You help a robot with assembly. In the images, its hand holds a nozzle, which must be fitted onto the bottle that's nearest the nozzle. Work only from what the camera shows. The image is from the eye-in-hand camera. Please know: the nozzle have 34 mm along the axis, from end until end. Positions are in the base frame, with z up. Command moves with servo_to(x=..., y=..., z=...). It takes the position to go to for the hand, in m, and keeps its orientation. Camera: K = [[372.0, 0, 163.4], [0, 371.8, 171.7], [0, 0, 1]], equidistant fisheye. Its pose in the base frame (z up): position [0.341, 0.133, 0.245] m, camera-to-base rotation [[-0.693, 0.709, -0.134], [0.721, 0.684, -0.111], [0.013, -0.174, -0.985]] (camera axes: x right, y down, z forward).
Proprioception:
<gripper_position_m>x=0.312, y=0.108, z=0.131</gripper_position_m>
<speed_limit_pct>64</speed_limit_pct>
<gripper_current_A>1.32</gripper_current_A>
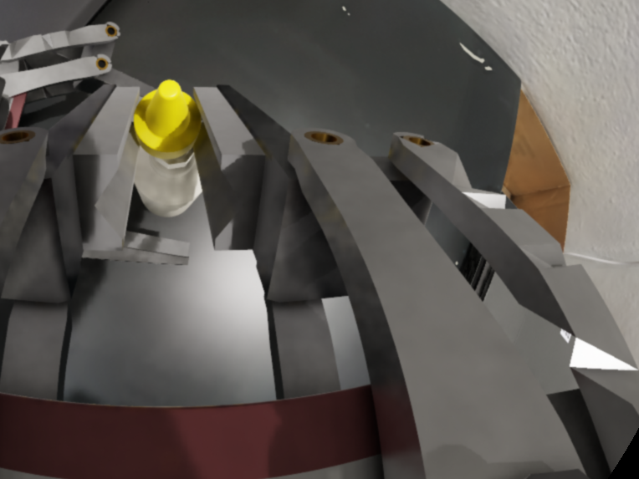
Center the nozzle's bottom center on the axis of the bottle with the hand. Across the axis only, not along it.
servo_to(x=0.312, y=0.111, z=0.131)

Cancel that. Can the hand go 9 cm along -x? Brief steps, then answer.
Now at x=0.312, y=0.108, z=0.131
Move by x=-0.090, y=0.000, z=0.000
x: 0.312 - 0.090 = 0.222
y: 0.108 + 0.000 = 0.108
z: 0.131 + 0.000 = 0.131
Answer: servo_to(x=0.222, y=0.108, z=0.131)
